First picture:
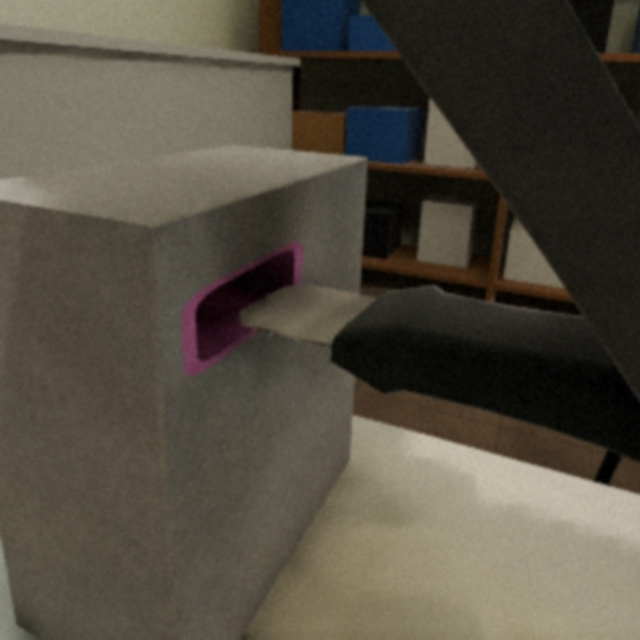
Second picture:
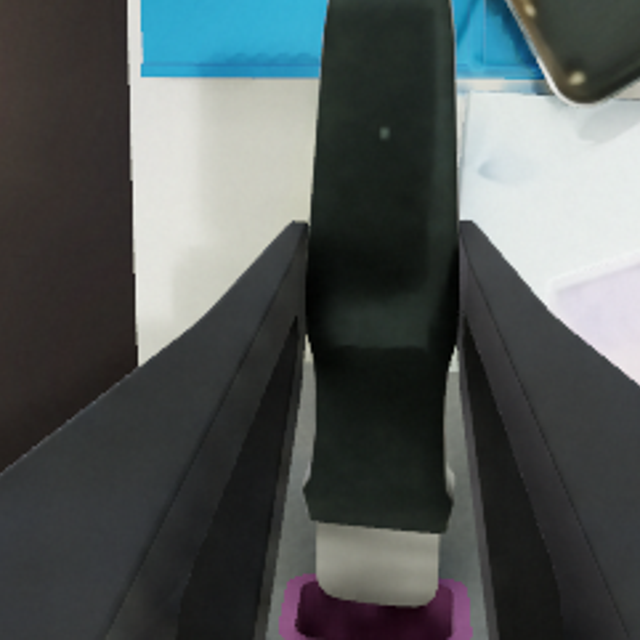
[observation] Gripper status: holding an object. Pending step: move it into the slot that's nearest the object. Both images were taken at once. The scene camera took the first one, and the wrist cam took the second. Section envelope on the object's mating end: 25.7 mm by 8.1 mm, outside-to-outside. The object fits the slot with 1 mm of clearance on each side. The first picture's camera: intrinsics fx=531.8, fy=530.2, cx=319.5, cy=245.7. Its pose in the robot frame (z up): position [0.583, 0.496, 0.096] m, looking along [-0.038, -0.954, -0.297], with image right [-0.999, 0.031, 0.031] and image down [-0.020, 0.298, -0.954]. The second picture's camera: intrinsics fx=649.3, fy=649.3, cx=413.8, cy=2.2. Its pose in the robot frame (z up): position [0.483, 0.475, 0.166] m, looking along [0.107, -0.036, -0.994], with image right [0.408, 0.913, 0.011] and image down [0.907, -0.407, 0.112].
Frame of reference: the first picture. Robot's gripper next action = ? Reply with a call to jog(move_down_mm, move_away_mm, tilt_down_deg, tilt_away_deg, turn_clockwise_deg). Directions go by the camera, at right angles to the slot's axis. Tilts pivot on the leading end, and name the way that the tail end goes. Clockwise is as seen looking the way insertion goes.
jog(0.4, 0.1, 0, -1, -5)
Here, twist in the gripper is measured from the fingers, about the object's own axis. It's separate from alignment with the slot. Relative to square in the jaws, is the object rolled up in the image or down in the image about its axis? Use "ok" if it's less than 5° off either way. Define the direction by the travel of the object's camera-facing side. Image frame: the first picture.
up
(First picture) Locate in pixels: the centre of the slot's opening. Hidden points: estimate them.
(252, 299)
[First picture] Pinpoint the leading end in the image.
(262, 298)
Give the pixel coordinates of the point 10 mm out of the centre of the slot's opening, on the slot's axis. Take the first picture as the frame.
(311, 312)
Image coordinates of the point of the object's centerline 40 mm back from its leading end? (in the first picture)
(546, 362)
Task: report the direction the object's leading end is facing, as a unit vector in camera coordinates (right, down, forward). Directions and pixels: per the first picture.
[-0.91, -0.16, 0.38]
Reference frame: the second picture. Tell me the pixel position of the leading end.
(376, 602)
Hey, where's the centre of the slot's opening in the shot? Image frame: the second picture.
(376, 609)
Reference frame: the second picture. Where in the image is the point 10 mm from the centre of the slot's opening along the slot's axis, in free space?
(378, 558)
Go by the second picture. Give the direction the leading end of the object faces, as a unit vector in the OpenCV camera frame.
[-0.03, 0.99, 0.10]
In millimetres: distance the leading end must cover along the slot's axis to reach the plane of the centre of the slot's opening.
1.8 mm
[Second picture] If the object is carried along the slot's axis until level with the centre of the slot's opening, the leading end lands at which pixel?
(375, 611)
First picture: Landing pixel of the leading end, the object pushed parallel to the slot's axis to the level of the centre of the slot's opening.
(252, 296)
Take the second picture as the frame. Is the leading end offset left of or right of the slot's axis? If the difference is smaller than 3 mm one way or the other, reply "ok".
ok
